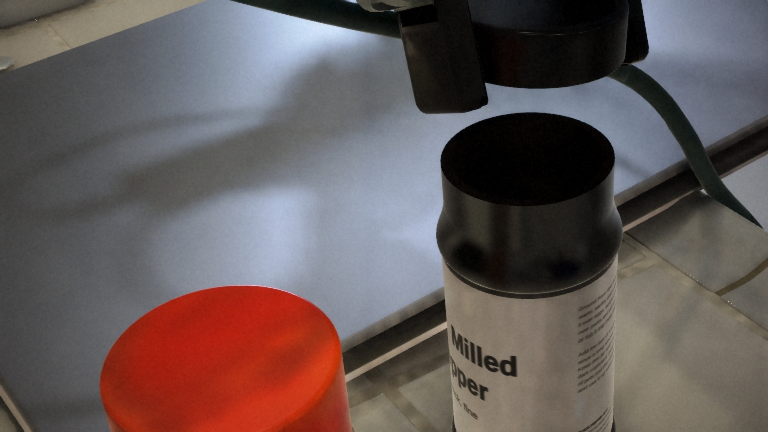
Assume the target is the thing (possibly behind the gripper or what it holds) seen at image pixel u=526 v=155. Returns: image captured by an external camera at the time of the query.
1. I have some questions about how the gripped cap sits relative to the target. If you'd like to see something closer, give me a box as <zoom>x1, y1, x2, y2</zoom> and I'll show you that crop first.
<zoom>400, 0, 690, 290</zoom>
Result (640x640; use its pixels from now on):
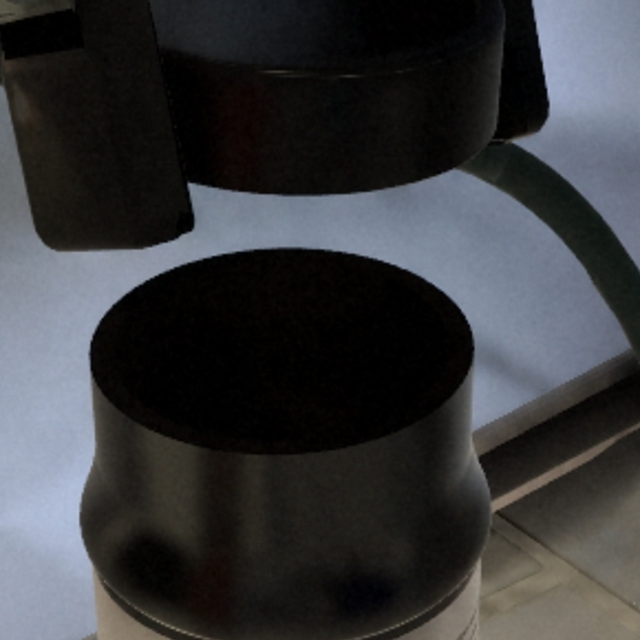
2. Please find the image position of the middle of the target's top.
(280, 344)
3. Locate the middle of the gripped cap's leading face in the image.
(293, 117)
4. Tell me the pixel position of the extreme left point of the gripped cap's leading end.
(93, 113)
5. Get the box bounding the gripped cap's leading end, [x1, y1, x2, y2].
[93, 46, 495, 197]
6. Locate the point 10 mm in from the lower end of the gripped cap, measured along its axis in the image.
(296, 32)
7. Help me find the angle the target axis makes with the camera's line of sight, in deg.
58
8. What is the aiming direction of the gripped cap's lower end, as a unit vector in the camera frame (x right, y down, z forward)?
[0.02, 0.87, 0.50]
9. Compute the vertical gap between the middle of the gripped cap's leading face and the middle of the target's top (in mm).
9.6
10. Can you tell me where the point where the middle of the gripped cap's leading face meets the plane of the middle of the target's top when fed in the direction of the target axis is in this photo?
(293, 192)
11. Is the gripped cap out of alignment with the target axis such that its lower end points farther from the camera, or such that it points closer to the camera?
Closer
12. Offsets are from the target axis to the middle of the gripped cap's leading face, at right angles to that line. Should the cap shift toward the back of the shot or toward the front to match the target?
Toward the front
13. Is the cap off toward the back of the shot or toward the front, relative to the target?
Toward the back
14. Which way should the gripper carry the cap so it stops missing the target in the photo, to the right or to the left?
It should carry it to the left.
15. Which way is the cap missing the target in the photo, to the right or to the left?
It's missing it to the right.
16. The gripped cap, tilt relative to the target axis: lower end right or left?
Left
